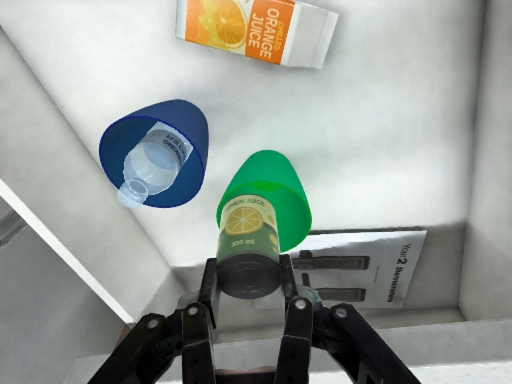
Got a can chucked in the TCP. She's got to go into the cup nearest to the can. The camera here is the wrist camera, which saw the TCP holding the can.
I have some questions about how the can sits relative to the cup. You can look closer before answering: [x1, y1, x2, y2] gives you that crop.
[130, 110, 380, 360]
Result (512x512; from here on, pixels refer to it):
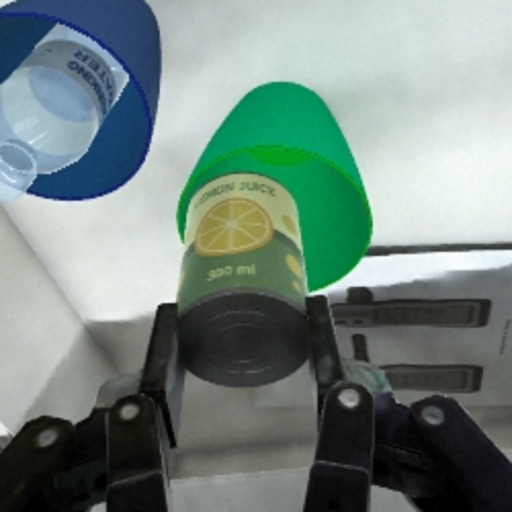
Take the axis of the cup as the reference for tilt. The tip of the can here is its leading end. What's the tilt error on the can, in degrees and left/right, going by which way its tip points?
6° left
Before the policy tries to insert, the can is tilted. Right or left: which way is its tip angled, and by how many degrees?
Left, 6 degrees
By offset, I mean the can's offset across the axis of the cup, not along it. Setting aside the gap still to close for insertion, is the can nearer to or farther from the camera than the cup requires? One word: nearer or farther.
nearer
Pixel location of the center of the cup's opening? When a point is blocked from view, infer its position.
(273, 228)
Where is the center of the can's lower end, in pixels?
(242, 215)
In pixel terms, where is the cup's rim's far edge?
(264, 293)
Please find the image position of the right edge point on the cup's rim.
(367, 240)
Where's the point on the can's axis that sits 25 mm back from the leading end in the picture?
(242, 259)
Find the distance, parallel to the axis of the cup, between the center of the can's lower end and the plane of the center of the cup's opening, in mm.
3.1 mm
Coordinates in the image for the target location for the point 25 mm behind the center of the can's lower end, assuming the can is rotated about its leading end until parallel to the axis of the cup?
(235, 260)
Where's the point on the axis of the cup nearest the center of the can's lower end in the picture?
(273, 233)
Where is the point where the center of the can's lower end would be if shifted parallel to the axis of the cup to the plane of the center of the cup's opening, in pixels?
(243, 210)
